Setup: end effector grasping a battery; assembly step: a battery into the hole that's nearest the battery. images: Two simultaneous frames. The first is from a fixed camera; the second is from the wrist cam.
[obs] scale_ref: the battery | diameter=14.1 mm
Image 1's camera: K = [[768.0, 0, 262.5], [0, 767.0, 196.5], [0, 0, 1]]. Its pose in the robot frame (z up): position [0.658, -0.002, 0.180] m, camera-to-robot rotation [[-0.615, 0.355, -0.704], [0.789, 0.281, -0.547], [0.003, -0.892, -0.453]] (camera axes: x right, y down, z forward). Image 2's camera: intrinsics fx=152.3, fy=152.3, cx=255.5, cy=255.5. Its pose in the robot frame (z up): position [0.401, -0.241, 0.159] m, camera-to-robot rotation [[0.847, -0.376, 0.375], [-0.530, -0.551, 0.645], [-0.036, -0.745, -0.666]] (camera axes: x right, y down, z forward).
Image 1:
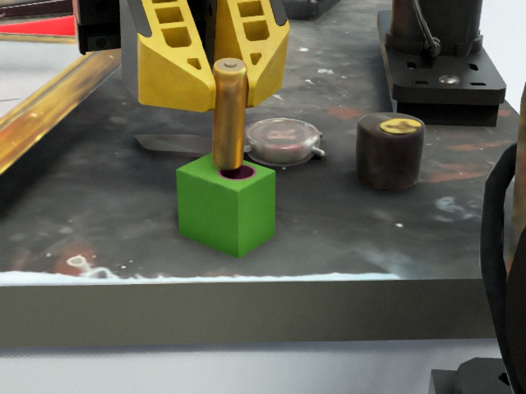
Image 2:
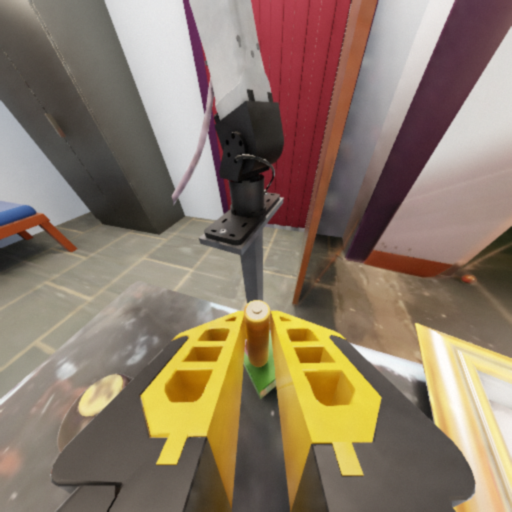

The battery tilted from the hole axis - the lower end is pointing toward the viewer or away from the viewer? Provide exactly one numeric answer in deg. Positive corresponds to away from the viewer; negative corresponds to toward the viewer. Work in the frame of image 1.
9.8
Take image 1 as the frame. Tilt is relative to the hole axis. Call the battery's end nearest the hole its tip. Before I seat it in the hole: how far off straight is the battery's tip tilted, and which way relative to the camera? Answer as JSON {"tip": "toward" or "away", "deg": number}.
{"tip": "away", "deg": 9.8}
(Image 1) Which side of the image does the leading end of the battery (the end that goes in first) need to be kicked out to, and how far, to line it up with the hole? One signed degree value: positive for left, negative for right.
-2.3°
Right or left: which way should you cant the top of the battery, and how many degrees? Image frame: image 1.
Left, 2.3 degrees
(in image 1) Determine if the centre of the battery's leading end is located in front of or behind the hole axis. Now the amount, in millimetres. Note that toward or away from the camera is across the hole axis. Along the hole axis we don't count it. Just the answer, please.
Behind, 6.5 mm
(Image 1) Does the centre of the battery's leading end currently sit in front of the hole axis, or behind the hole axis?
Behind
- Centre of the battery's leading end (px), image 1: x=227, y=162
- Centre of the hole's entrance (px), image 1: x=237, y=171
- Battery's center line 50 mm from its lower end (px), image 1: x=230, y=62
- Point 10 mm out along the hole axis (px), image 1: x=236, y=151
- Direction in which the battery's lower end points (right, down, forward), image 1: [-0.05, 0.80, 0.60]
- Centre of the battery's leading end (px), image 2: x=258, y=356
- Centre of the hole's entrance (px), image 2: x=255, y=345
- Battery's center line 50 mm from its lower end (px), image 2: x=256, y=308
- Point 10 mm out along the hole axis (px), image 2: x=255, y=340
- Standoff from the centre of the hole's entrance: 2.0 mm
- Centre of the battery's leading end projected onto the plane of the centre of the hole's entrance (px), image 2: x=258, y=357
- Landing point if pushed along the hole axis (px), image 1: x=227, y=166
